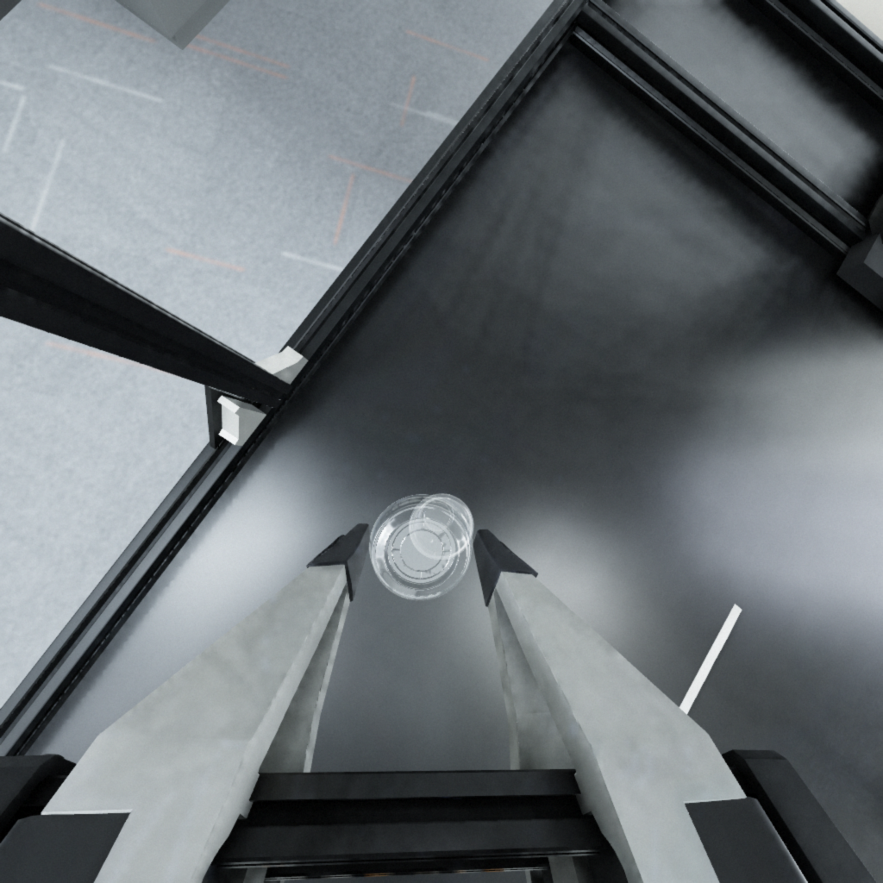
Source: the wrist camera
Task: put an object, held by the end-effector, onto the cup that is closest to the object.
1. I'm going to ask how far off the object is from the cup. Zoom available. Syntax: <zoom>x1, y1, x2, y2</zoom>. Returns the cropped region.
<zoom>340, 450, 550, 660</zoom>
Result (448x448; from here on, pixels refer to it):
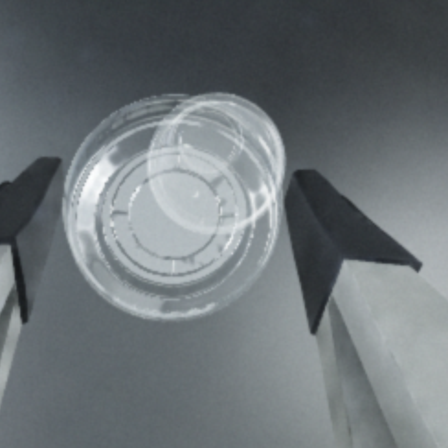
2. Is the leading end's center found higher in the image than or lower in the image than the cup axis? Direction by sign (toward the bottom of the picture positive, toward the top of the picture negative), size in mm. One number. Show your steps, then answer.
Leading end at (174, 204), cup at (217, 164)
Gap along the axis ≈ 58.5 mm
Pushed straight on, it lands at (169, 144)
Its miss has a component of 20.6 px toward the top of the picture
Scale that way ≈ 3.24 px/mm
Offset = 20.6 / 3.24 = 6.4 mm
Final answer: -6.4
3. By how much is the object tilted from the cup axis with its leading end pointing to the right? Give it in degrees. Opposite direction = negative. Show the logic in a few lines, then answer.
Leading end at (174, 204)
10 mm back along its center line: (174, 226)
If it were straight, that would be at (175, 220)
The difference has a component of 1.1 px to the left
At about 5.03 px/mm, that's 1.1 / 5.03 = 0.2 mm
Its rear end leans asin(0.2 / 10) = 1° that way, so its leading end points to the right
Final answer: 1
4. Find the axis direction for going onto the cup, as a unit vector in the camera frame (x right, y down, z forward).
[-0.10, 0.05, 0.99]
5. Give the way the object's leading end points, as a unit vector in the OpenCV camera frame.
[-0.07, -0.07, 0.99]
